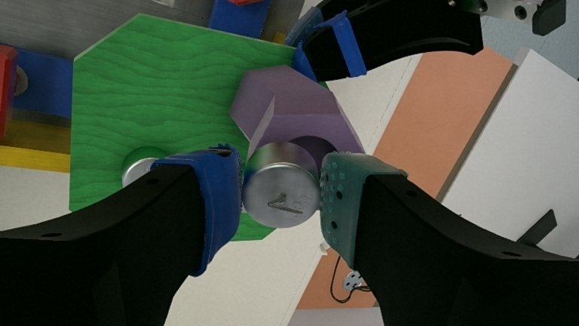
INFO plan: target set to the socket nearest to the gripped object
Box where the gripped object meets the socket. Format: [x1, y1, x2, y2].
[220, 80, 410, 270]
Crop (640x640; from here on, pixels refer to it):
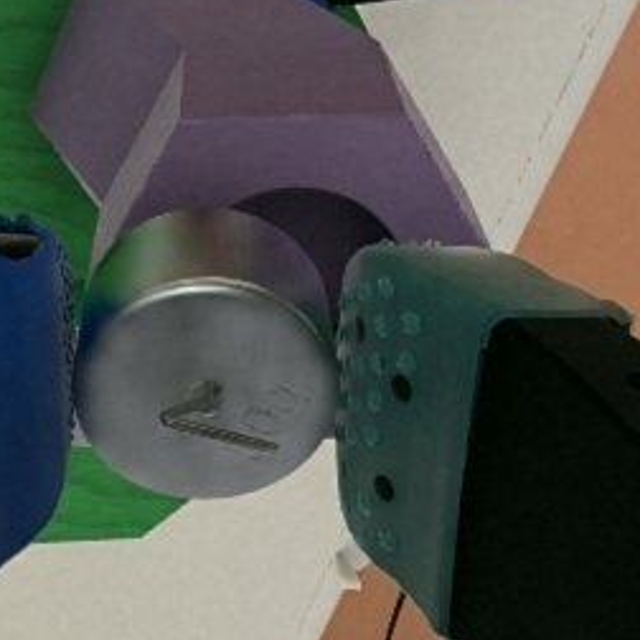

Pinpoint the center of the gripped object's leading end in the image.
(206, 314)

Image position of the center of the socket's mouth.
(294, 291)

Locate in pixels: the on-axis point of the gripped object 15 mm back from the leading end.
(205, 398)

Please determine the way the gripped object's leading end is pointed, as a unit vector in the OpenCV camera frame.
[-0.02, -0.49, 0.87]

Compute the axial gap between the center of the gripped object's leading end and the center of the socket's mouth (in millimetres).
13

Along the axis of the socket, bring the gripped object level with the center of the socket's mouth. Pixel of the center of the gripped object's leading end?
(207, 256)

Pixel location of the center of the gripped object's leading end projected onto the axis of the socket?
(301, 350)

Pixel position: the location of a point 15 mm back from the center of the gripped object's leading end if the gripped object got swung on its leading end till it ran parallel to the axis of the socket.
(204, 395)

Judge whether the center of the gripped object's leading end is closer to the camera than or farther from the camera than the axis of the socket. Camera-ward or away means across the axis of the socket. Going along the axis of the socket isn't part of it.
closer

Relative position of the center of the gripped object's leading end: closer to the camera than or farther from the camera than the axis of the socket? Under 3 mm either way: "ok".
closer

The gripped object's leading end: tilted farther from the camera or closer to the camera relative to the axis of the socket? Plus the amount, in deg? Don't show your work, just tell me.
1.5 deg closer

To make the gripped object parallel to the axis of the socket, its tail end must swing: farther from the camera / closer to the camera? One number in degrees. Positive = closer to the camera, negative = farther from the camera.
1.5

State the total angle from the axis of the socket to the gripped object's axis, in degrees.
1.6
